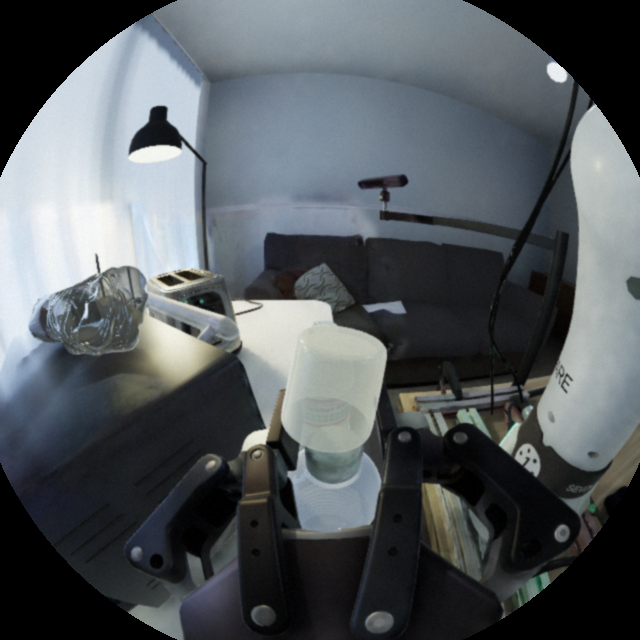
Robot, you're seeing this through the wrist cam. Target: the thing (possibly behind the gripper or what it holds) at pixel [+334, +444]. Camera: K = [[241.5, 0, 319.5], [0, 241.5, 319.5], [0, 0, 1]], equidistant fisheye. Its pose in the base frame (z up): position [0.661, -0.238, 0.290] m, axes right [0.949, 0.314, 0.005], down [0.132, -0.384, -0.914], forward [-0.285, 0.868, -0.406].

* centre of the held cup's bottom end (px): (326, 420)
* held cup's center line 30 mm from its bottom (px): (339, 359)
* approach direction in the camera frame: [-0.01, 0.91, 0.41]
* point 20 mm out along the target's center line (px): (336, 416)
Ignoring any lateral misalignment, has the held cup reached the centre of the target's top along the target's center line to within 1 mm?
no
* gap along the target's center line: 13.0 mm
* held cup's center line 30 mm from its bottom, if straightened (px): (328, 363)
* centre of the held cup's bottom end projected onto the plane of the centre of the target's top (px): (326, 438)
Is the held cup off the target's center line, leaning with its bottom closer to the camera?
yes
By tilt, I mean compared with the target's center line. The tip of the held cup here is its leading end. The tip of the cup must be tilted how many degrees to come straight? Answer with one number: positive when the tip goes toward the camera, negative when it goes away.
-8°
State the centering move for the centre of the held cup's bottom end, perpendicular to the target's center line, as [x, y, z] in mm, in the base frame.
[4.7, -2.7, 0.0]
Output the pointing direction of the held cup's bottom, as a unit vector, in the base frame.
[-0.09, -0.17, -0.98]
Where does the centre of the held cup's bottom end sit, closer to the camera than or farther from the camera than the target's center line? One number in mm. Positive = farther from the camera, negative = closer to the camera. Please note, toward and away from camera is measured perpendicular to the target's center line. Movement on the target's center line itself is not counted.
3.8
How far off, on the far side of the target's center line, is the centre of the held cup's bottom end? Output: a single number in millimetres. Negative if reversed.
3.8
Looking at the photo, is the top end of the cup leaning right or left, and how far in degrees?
Right, 8°
